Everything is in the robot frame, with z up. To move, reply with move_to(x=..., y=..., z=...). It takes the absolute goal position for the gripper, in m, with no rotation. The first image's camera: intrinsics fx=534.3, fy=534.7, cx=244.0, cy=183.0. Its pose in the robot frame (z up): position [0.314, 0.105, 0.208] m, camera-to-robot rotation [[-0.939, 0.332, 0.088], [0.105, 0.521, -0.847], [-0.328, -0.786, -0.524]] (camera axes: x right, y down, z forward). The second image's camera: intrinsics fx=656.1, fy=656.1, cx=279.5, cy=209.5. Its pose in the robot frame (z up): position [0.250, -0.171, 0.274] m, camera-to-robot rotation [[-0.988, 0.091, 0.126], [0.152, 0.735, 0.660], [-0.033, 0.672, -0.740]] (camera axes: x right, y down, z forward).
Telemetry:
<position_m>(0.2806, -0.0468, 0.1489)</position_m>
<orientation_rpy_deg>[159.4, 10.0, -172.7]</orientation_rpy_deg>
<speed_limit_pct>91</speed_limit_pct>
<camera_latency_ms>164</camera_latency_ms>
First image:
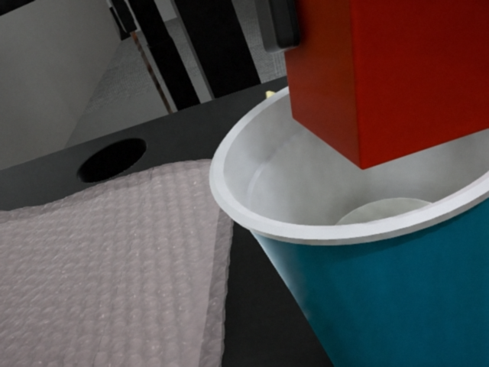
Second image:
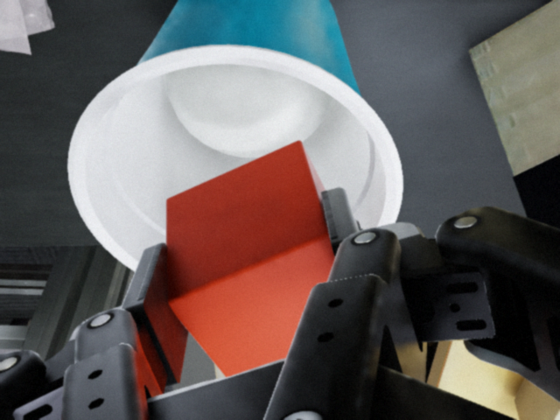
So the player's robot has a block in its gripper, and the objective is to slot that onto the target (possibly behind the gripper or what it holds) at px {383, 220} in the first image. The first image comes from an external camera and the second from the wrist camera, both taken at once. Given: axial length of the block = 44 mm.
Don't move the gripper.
move_to(x=0.2806, y=-0.0468, z=0.1489)
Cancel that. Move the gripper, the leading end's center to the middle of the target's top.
move_to(x=0.2876, y=-0.0557, z=0.1060)
